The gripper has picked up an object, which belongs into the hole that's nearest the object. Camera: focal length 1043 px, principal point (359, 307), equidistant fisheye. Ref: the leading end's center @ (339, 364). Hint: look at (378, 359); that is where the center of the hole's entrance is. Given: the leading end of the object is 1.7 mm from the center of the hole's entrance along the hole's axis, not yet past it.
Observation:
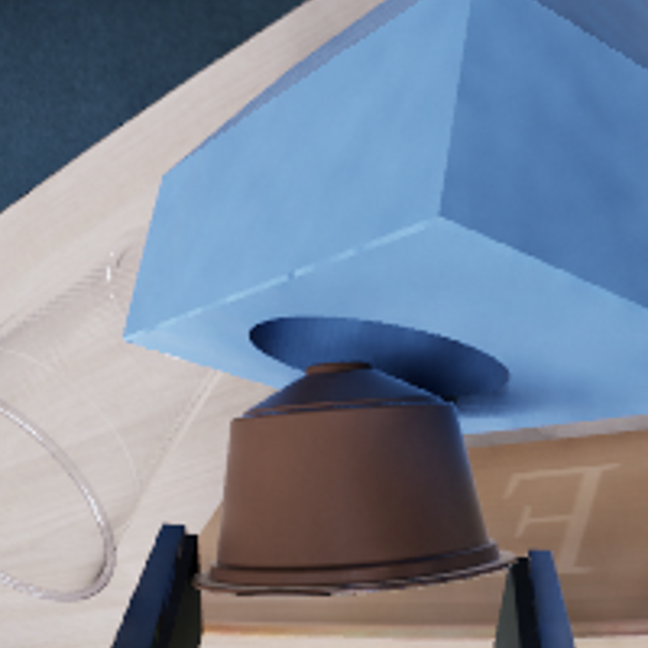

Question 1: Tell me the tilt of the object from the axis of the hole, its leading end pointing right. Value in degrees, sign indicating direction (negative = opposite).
-14

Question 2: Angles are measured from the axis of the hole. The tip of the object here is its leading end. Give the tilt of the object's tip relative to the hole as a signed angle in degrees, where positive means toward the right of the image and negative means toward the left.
-14°

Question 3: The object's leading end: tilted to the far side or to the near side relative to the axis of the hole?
near side

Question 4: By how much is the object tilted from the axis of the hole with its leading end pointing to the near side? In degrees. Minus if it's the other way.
9
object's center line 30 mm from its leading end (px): (352, 541)
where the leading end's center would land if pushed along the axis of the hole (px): (340, 354)
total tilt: 17°
